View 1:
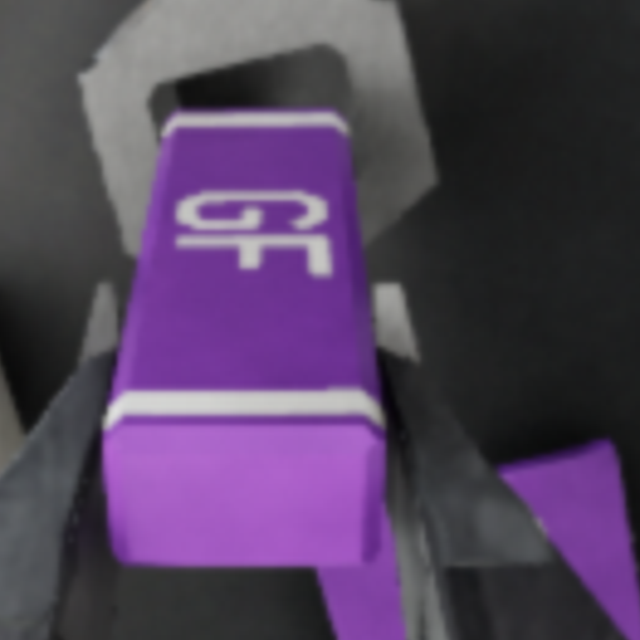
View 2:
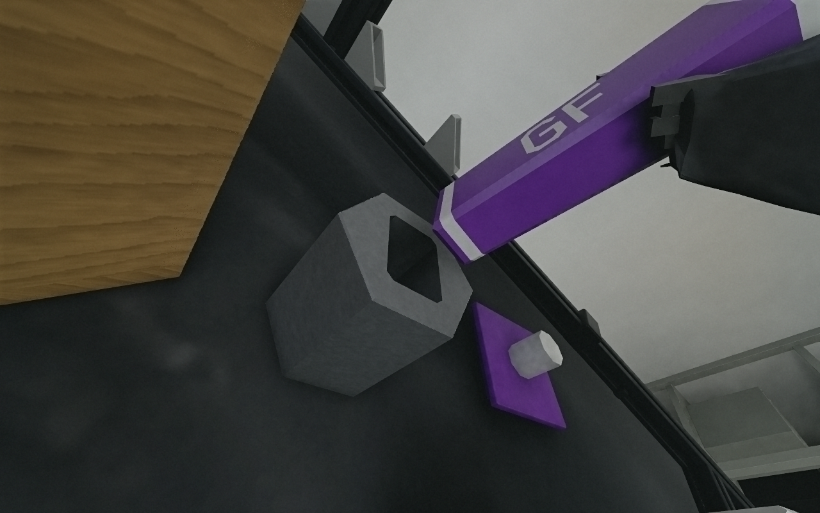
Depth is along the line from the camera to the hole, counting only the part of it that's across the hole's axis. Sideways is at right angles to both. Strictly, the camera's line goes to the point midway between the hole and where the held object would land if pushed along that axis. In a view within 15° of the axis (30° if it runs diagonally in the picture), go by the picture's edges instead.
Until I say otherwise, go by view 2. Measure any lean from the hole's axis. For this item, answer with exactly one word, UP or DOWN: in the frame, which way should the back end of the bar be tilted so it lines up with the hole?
UP
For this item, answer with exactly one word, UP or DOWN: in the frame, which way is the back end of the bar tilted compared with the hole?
DOWN
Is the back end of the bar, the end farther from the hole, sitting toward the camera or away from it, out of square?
Away from it
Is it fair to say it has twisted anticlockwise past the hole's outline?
No
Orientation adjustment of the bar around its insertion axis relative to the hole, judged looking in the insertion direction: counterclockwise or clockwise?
counterclockwise
